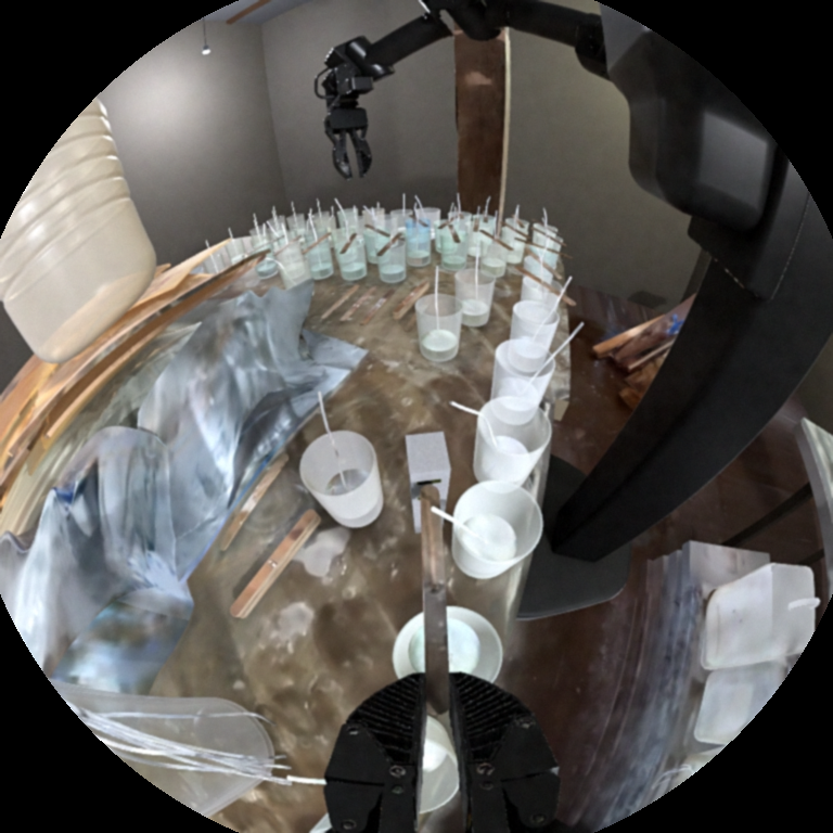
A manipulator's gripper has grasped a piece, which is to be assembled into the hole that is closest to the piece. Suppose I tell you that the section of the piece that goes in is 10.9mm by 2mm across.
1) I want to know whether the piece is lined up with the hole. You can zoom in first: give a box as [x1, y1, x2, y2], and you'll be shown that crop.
[380, 450, 490, 560]
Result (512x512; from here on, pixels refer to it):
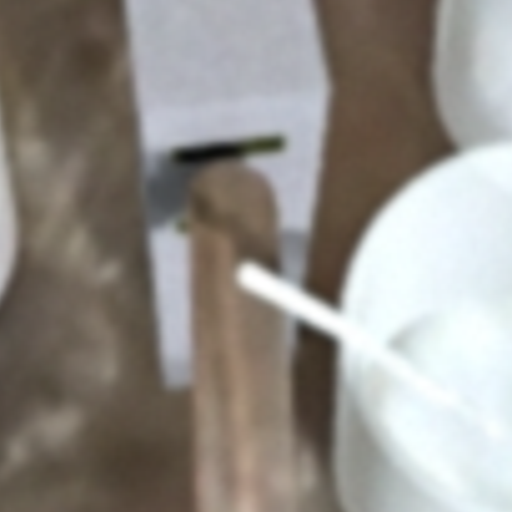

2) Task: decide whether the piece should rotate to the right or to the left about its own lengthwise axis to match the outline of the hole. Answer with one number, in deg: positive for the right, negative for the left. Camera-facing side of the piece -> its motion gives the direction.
-7.8

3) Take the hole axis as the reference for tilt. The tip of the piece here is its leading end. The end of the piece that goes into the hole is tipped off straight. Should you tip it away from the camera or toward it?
toward

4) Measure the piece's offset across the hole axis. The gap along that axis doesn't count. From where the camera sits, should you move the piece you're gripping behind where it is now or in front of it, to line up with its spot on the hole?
Behind

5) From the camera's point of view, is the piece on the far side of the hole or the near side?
The near side

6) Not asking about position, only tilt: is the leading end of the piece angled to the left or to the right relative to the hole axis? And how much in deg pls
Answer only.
4.9 degrees right
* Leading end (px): (230, 163)
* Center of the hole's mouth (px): (228, 149)
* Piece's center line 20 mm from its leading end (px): (236, 311)
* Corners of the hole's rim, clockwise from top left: (176, 147), (280, 135), (279, 151), (177, 163)
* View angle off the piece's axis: 59.7 degrees
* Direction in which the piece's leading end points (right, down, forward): [-0.02, -0.73, 0.68]
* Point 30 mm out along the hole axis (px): (261, 374)
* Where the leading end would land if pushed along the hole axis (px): (226, 140)
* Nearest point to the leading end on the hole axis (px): (232, 173)
